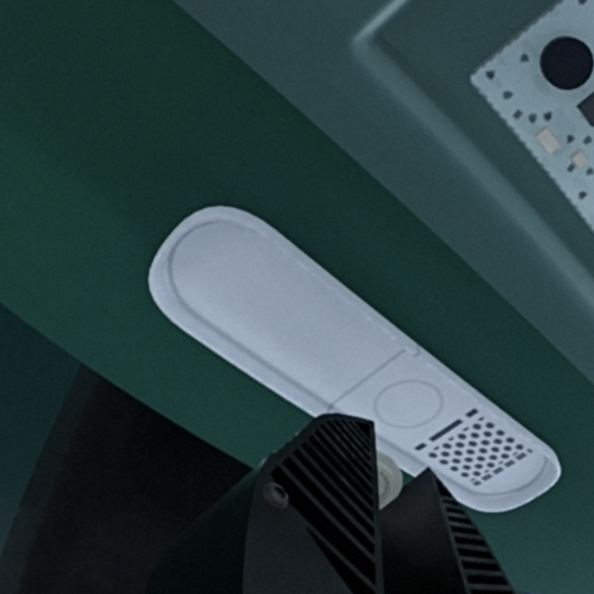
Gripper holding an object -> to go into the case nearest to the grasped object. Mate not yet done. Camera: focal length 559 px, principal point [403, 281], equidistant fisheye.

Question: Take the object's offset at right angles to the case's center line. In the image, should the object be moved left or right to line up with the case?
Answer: Right
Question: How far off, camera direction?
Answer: 13.9 mm too close to the camera.
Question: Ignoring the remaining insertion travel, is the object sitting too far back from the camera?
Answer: No.
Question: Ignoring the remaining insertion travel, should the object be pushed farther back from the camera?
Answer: Yes.
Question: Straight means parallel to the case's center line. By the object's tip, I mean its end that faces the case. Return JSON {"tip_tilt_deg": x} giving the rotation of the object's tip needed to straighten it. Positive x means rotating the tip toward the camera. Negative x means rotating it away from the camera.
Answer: {"tip_tilt_deg": 14}
